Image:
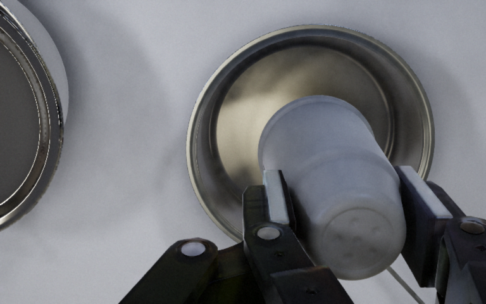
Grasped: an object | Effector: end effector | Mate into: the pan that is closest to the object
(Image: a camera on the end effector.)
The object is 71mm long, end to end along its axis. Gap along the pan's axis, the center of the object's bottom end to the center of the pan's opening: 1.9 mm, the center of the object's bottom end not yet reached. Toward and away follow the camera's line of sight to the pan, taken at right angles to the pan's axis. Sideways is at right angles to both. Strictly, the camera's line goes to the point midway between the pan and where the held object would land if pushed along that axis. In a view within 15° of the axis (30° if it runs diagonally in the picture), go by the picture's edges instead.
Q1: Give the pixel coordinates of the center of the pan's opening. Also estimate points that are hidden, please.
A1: (310, 152)
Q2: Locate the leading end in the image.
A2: (315, 150)
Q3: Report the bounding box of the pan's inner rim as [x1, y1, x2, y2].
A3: [194, 32, 426, 254]
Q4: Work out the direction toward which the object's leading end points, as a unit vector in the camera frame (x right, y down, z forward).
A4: [-0.03, -0.34, 0.94]
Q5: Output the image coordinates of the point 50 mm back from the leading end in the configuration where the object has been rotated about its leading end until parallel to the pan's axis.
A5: (341, 202)
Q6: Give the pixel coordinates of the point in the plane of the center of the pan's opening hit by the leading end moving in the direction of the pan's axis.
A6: (314, 149)
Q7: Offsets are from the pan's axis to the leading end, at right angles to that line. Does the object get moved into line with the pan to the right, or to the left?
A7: left
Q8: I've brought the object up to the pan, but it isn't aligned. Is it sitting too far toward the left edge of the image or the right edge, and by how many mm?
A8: The right edge, 1.8 mm
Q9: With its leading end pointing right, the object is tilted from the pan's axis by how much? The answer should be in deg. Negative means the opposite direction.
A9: 1
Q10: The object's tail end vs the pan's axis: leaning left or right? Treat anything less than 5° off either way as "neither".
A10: neither
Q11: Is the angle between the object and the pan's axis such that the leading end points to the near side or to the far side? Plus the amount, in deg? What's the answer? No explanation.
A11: near side, 1°
